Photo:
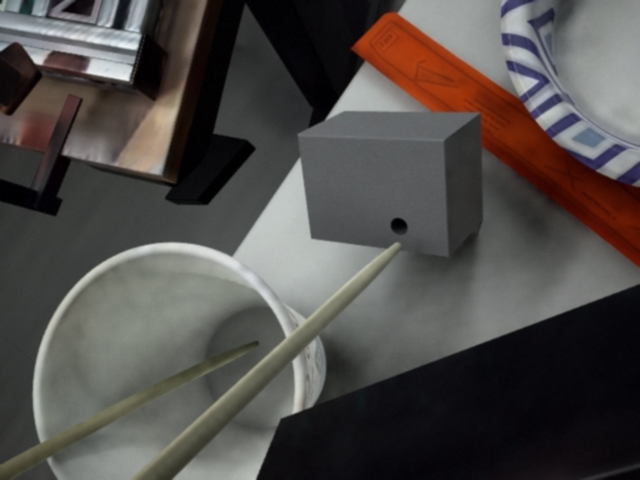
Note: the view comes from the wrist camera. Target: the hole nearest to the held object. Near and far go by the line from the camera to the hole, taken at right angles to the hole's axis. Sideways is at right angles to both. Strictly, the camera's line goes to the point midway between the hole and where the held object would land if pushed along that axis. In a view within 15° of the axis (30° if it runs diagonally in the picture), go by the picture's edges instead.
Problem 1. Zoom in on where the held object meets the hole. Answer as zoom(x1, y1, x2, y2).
zoom(350, 180, 450, 280)
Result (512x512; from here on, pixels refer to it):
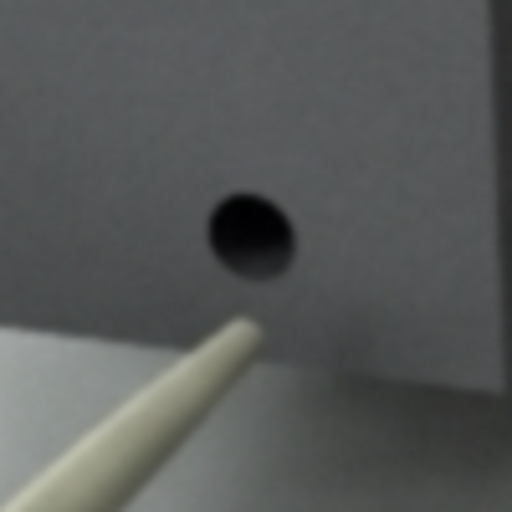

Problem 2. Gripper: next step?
Tilt the held object's back end 7° farther from the camera, pivoting on its leading end. Shift the held object 5 mm up in the image. Then guide it straight in.

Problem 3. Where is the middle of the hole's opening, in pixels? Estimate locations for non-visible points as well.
(251, 237)

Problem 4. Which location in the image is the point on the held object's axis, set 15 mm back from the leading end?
(167, 413)

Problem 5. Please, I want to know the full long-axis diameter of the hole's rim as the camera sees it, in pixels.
95

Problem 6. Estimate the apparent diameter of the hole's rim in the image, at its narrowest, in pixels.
79

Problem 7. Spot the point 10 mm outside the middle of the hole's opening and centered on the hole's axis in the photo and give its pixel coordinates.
(189, 293)

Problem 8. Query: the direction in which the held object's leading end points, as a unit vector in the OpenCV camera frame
[0.44, -0.31, 0.84]

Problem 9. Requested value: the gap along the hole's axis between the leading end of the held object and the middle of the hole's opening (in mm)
9

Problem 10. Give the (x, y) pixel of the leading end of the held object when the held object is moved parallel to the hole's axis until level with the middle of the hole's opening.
(299, 288)

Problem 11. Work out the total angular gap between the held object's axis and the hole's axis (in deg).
7
